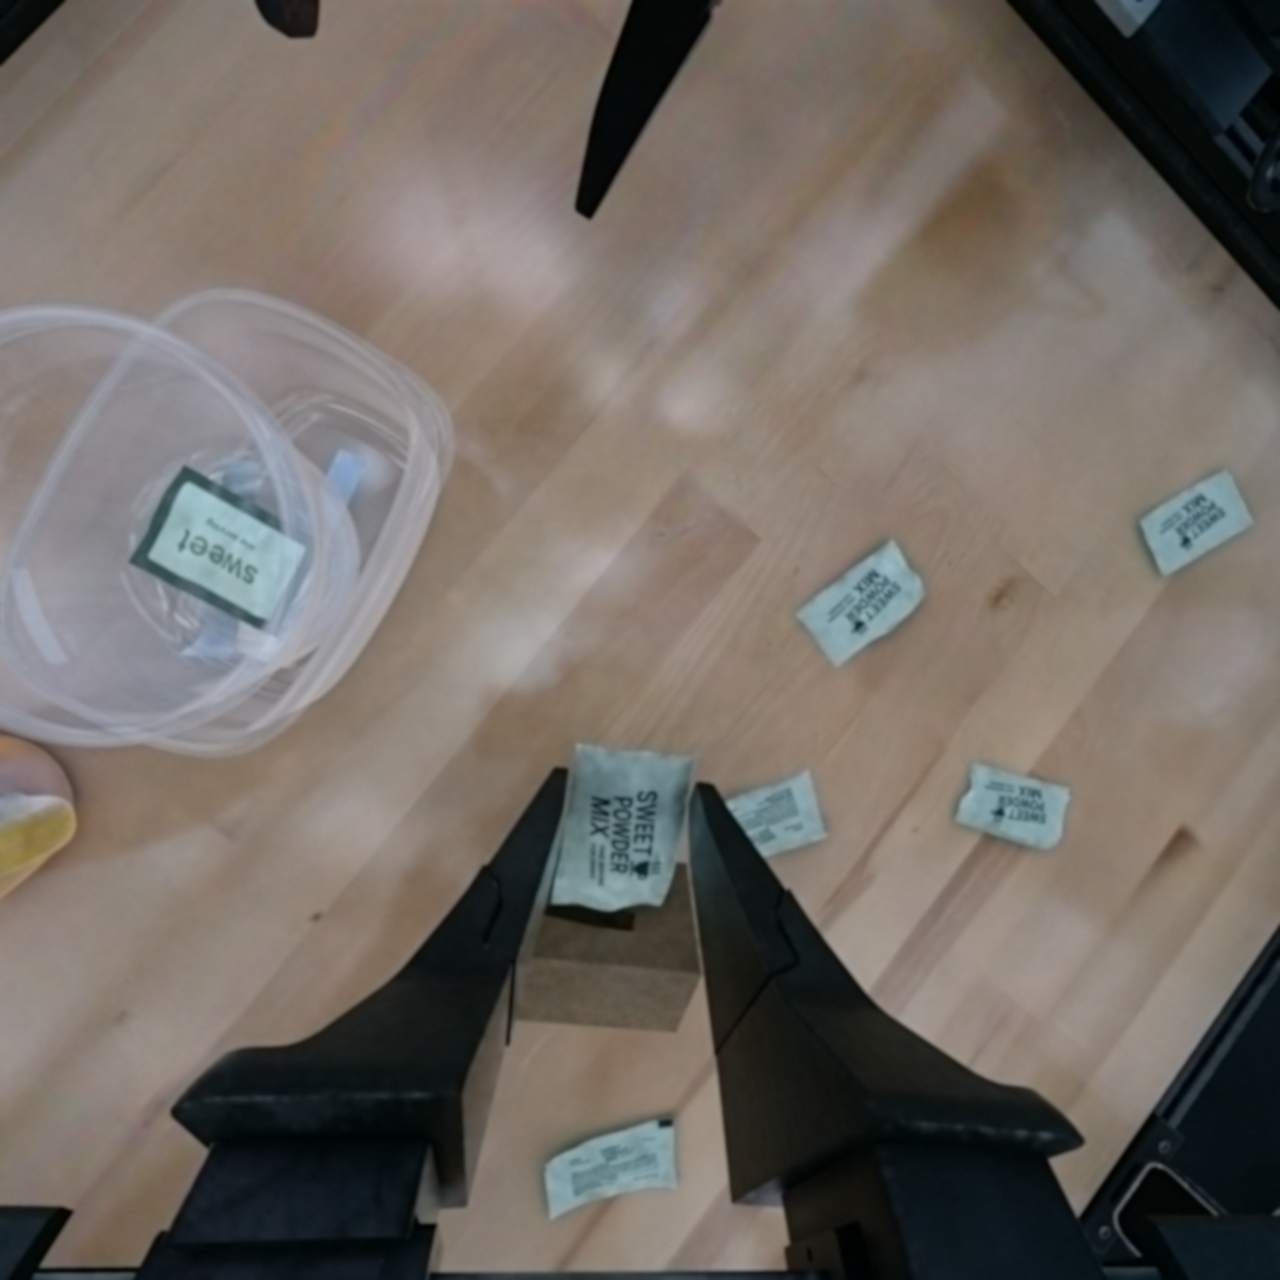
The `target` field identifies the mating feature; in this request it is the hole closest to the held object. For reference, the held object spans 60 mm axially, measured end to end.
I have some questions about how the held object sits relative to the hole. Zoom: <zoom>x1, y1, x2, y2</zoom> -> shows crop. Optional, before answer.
<zoom>400, 650, 720, 970</zoom>
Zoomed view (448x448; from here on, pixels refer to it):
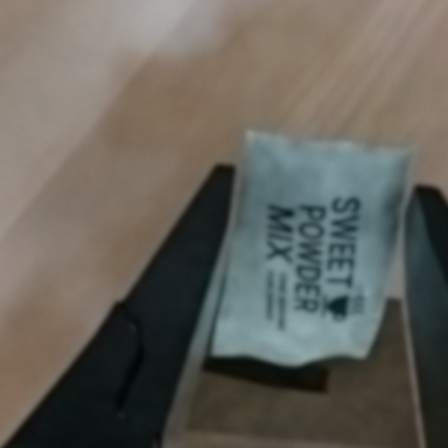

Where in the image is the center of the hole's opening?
x=257, y=371

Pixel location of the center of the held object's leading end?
x=289, y=358

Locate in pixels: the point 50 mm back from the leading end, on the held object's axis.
x=327, y=181

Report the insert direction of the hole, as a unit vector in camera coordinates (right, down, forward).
[-0.20, 0.88, 0.43]

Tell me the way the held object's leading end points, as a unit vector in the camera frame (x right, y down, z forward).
[-0.17, 0.89, 0.41]

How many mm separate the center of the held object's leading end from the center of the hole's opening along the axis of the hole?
10 mm

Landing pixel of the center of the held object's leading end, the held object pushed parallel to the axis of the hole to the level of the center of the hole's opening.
x=281, y=387

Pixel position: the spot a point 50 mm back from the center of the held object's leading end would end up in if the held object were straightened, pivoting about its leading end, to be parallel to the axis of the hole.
x=334, y=186

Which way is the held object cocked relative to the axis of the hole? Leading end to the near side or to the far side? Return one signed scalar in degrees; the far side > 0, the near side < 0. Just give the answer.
-1

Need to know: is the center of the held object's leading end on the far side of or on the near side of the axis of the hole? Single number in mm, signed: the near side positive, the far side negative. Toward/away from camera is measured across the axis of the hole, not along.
2

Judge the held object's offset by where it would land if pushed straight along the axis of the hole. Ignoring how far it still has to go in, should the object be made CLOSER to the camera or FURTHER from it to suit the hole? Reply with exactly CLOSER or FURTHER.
FURTHER

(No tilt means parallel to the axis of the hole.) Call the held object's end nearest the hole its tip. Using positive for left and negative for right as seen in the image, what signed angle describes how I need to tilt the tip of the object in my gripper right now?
2°

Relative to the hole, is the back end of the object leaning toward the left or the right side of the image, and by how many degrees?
Toward the left side, 2 degrees

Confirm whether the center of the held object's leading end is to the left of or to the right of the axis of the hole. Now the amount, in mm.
right, 6 mm

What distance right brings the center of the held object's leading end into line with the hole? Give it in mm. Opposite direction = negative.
-6
